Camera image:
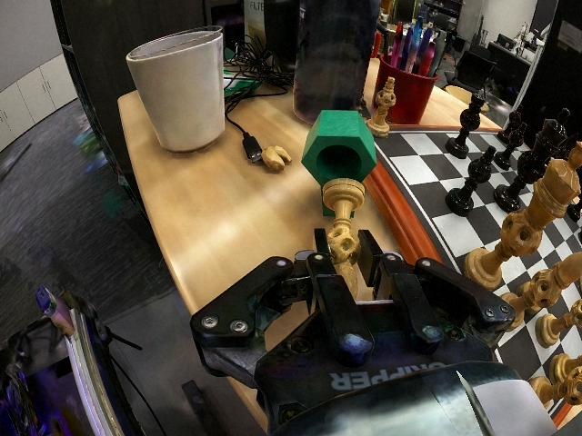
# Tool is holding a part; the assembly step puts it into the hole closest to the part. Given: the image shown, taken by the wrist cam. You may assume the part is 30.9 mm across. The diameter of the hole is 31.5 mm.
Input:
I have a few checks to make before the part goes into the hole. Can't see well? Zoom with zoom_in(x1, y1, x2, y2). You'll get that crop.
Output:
zoom_in(240, 120, 420, 300)
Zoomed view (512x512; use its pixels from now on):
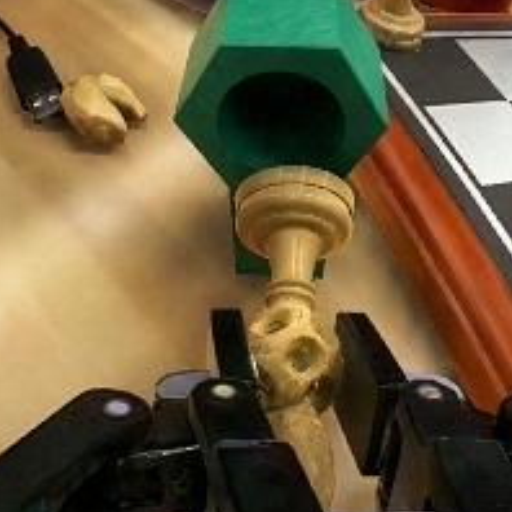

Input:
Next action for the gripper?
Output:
Swing the part's rear end 11 degrees closer to the camera, pivoting on its leading end. Move the part 4.4 mm left and 21.9 mm closer to the camera. Then slide it straight in.

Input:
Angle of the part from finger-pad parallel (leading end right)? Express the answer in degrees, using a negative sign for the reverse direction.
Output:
5
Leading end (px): (294, 201)
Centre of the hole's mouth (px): (280, 125)
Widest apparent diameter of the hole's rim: 130 px
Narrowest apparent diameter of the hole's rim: 102 px
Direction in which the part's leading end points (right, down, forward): [0.12, -0.88, 0.46]
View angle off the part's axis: 56 degrees
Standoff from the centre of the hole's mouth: 3.7 mm
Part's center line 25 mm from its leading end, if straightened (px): (290, 276)
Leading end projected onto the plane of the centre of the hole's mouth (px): (294, 191)
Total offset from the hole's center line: 22.3 mm
